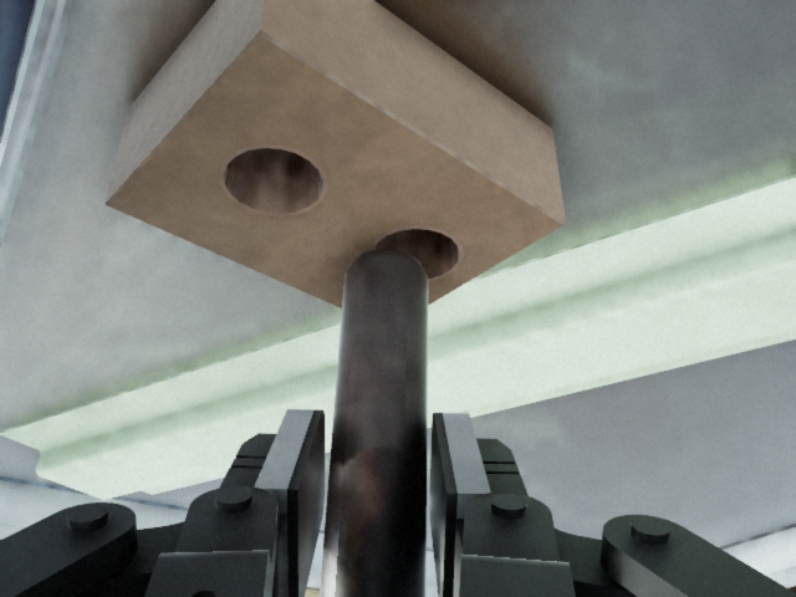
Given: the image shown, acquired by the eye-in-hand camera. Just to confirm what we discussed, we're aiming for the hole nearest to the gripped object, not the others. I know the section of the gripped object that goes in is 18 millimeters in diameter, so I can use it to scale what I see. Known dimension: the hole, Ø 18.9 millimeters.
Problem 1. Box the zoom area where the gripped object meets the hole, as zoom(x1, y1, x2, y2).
zoom(220, 167, 650, 597)
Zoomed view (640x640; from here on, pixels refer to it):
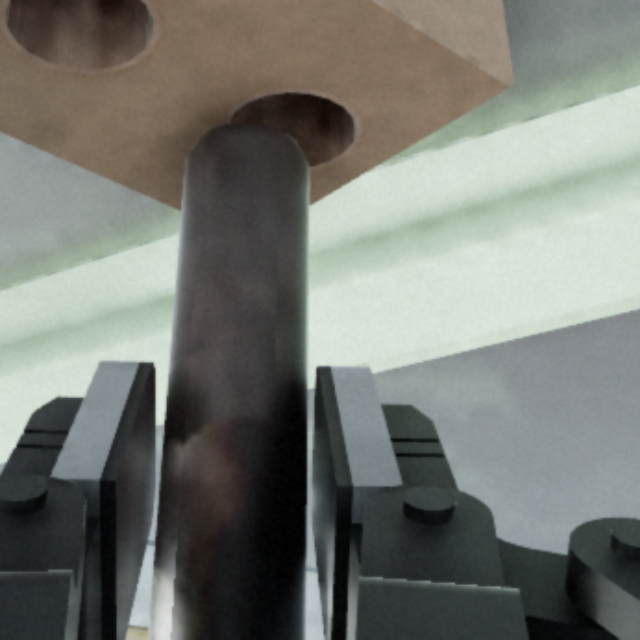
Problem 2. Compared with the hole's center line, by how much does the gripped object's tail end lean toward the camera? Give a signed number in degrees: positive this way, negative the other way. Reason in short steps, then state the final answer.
If it were straight, the gripped object would be seen about 55° from end-on
It's seen about 60° from end-on
Its tail end leans 60 - 55 = 5° away from the camera, so its leading end points toward the camera
So: -5
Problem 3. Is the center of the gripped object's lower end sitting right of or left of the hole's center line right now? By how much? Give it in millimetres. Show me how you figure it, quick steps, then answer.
Leading end at (247, 149), hole at (291, 132)
Gap along the axis ≈ 3.4 mm
Pushed straight in, it lands at (247, 130)
Its miss has a component of 43.1 px left
Scale that way ≈ 6.84 px/mm
Offset = 43.1 / 6.84 = 6.3 mm
So: Left, 6.3 mm
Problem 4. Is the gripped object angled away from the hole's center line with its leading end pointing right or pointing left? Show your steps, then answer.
Leading end at (247, 149)
50 mm back along its center line: (232, 494)
If it were straight, that would be at (245, 484)
The difference has a component of 13.8 px left
At about 8.07 px/mm, that's 13.8 / 8.07 = 1.7 mm
Its tail end leans asin(1.7 / 50) = 2° that way, so its leading end points right
So: Right
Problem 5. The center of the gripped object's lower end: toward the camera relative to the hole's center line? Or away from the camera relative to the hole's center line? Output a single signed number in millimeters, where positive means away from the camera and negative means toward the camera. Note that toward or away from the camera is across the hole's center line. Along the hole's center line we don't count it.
-0.5
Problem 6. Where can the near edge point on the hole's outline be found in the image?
(291, 92)
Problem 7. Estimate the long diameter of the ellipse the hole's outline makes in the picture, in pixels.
129 px
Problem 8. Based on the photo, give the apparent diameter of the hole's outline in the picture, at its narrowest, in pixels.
75 px
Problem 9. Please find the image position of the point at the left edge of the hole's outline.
(225, 132)
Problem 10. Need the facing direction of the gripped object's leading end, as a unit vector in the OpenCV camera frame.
[0.03, -0.88, 0.47]
